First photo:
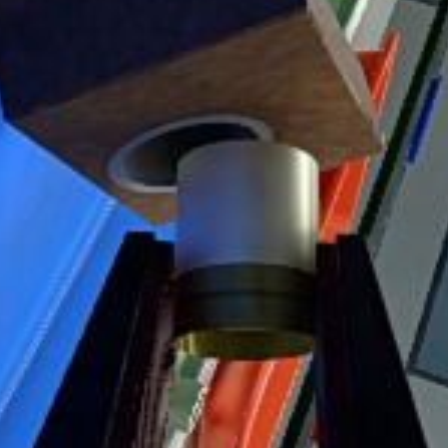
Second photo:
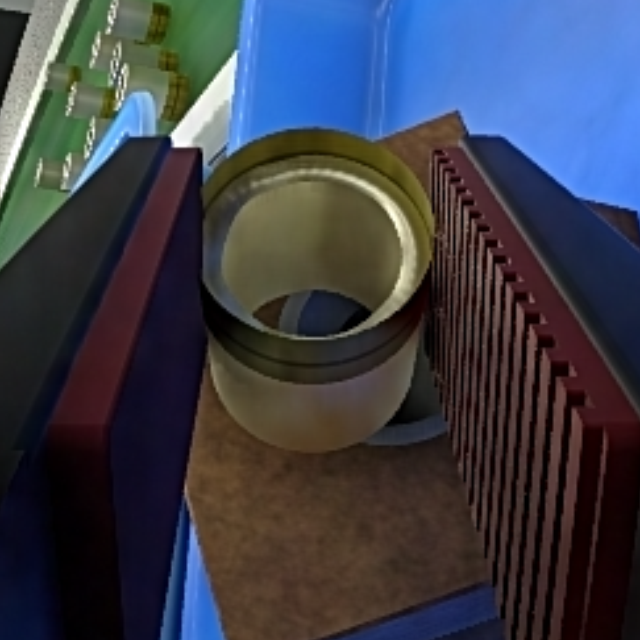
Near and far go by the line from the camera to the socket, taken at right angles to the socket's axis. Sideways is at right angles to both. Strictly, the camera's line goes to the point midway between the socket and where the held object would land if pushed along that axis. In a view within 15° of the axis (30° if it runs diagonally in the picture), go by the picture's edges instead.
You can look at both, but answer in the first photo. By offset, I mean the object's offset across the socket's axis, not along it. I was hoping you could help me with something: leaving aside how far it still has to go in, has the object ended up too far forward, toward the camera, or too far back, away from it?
forward

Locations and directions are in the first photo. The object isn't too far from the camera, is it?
No, it isn't.

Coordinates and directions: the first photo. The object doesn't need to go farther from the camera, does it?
Yes, it does.

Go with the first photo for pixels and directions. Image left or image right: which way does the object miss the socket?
Image right

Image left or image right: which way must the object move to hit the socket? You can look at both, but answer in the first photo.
Image left

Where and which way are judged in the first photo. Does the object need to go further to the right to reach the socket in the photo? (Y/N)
N

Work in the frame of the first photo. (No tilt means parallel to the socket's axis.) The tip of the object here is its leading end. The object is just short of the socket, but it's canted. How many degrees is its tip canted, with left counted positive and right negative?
-13°

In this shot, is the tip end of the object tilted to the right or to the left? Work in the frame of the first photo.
It's tilted to the right.

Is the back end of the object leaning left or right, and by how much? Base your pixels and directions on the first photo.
Left, 13°
